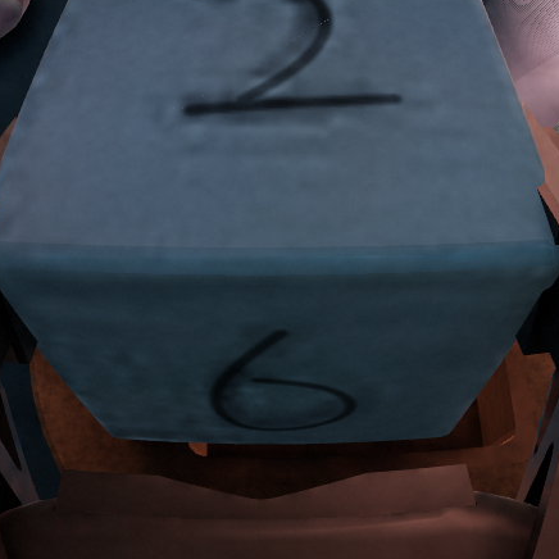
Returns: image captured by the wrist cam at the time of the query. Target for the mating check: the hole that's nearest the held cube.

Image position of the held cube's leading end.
(275, 290)
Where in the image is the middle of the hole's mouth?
(346, 301)
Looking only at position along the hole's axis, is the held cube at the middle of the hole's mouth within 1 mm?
No
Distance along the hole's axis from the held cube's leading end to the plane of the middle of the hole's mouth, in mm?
8.1 mm
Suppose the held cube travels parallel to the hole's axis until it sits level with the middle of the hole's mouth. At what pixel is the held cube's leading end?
(277, 304)
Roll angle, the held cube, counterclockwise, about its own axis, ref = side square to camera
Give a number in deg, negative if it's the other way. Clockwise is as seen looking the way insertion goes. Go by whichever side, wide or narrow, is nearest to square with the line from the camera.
-2.8
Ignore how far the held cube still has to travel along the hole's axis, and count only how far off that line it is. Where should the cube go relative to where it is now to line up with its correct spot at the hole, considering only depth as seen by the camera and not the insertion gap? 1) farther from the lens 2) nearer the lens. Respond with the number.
1
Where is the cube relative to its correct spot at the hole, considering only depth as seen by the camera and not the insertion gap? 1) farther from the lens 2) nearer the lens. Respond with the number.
2
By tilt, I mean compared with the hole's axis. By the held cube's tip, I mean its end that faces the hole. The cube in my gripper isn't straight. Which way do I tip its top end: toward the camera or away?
Toward the camera.
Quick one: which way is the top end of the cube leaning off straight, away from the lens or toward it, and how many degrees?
Away from the lens, 5.9°
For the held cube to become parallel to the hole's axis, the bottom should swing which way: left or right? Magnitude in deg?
Right, 0.2°
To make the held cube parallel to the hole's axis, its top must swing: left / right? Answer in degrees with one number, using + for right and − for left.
-0.2
